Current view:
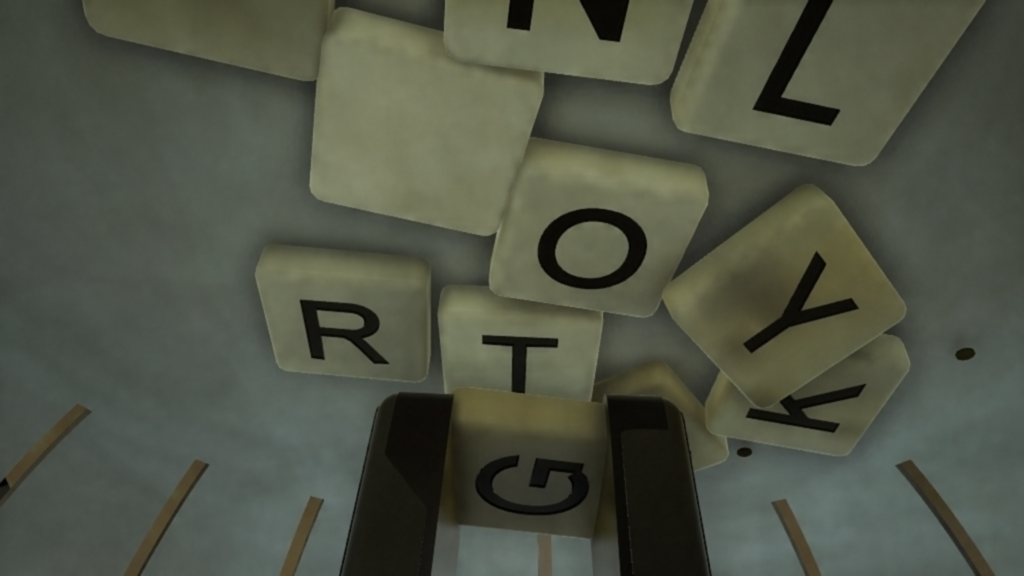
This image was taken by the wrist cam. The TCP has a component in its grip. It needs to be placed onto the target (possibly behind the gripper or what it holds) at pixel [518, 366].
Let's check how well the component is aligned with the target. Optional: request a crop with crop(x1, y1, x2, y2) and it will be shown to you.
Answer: crop(360, 176, 760, 576)
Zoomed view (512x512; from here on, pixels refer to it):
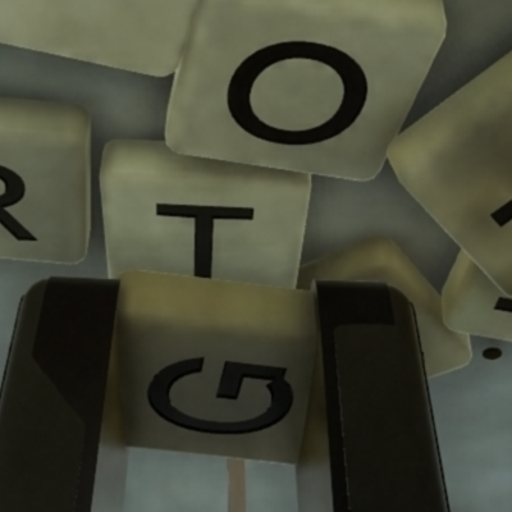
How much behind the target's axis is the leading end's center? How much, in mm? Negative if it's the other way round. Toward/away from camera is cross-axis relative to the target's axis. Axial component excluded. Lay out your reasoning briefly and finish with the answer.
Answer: Leading end at (219, 349), target at (202, 243)
Gap along the axis ≈ 12.6 mm
Pushed straight on, it lands at (223, 229)
Its miss has a component of 15.0 px toward the viewer
Scale that way ≈ 6.52 px/mm
Offset = 15.0 / 6.52 = 2.3 mm
Answer: -2.3
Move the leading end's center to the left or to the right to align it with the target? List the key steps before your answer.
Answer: Leading end at (219, 349), target at (202, 243)
Gap along the axis ≈ 12.6 mm
Pushed straight on, it lands at (223, 229)
Its miss has a component of 20.1 px to the right
Scale that way ≈ 10.77 px/mm
Offset = 20.1 / 10.77 = 1.9 mm
Answer: left
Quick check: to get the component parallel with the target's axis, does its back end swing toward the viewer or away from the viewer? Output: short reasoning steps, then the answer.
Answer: If it were straight, the component would be seen about 59° from end-on
It's seen about 54° from end-on
Its back end leans 59 - 54 = 5° toward the viewer, so its leading end points away from the viewer
Answer: away
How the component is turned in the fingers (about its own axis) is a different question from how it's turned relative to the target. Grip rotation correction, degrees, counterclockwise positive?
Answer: +7°
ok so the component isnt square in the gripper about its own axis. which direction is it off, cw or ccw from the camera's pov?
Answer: cw
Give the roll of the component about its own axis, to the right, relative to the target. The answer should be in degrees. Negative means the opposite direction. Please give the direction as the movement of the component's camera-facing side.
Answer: 7
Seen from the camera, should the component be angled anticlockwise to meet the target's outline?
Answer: Yes
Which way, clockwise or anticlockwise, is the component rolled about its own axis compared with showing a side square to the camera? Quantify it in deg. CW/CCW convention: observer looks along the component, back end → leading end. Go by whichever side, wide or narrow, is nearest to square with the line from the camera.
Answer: 8 degrees clockwise
